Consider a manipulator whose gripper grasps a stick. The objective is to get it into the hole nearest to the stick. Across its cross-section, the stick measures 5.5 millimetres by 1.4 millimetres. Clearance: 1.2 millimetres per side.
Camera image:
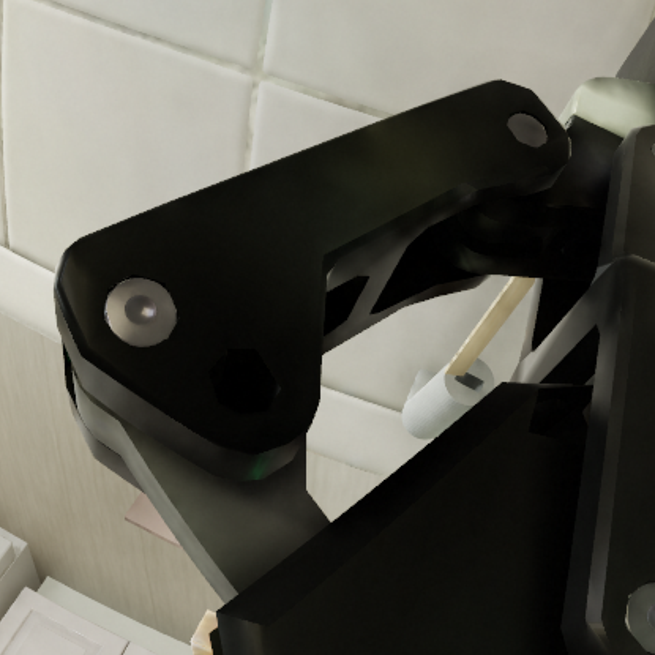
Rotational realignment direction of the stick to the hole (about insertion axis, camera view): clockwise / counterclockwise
clockwise

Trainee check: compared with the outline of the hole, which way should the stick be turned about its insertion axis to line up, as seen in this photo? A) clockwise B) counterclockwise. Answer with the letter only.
A

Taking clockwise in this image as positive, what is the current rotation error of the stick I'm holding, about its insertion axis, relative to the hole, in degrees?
-25°

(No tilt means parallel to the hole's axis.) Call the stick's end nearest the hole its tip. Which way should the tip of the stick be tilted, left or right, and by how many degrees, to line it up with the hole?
Right, 2 degrees

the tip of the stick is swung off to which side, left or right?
left

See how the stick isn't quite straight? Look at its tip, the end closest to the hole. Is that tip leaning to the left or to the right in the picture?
Left

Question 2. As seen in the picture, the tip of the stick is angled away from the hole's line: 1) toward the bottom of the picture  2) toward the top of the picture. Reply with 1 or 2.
1

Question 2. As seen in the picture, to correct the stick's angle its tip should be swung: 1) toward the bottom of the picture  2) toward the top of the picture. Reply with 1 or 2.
2

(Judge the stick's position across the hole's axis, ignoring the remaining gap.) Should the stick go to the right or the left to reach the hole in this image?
The right
